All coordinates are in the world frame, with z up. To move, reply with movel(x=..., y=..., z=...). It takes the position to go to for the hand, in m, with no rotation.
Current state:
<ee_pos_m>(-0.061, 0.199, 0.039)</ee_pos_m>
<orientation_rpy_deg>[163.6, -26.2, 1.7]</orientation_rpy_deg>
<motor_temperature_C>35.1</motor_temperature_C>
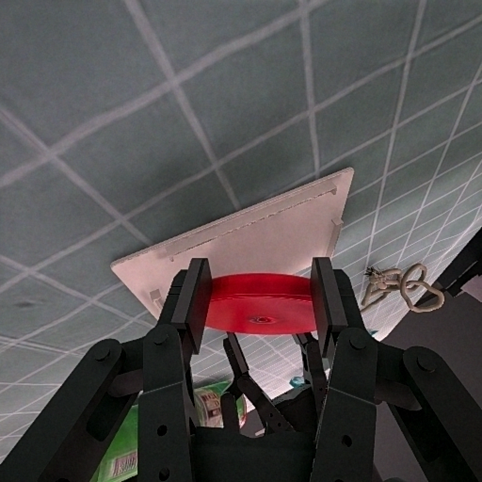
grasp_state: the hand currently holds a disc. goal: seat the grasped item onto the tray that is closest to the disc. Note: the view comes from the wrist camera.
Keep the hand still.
movel(x=-0.061, y=0.199, z=0.039)
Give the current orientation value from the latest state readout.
[163.6, -26.2, 1.7]
